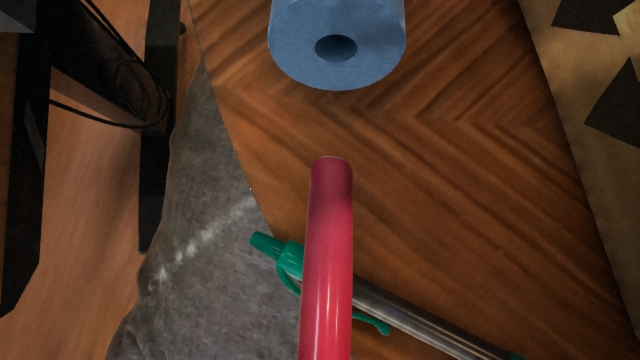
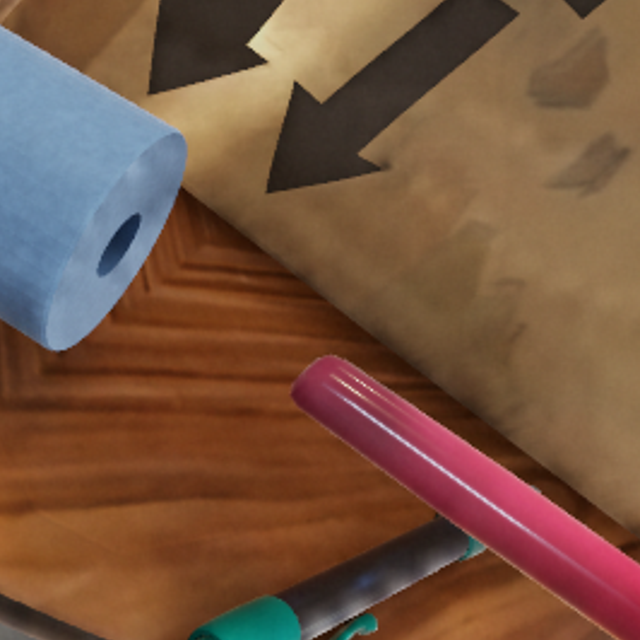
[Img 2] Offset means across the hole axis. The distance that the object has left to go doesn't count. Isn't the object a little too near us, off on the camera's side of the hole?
No
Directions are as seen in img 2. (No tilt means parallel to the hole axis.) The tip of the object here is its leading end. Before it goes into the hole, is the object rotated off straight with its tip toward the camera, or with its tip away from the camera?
It's rotated with its tip toward the camera.
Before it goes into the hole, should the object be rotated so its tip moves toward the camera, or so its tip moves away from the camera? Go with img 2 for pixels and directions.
It should be rotated so its tip moves away from the camera.
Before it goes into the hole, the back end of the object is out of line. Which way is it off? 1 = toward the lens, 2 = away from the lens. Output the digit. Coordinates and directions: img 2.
2
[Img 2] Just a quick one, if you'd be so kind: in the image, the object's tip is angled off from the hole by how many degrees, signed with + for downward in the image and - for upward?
-4°
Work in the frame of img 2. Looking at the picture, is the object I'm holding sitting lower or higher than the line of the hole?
lower
